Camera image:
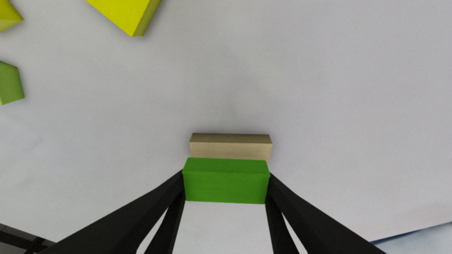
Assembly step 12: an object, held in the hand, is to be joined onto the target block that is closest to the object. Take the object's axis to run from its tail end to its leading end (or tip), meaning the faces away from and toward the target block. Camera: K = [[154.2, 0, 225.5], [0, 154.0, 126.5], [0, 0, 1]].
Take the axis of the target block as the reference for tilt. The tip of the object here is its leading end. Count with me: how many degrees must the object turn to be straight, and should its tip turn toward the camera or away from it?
6 degrees, toward the camera.
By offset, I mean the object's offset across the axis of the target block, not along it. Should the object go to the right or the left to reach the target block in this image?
The right
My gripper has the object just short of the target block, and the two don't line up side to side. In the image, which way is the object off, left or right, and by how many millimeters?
Left, 4 mm
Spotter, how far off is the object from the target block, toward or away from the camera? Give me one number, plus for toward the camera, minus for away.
+3 mm
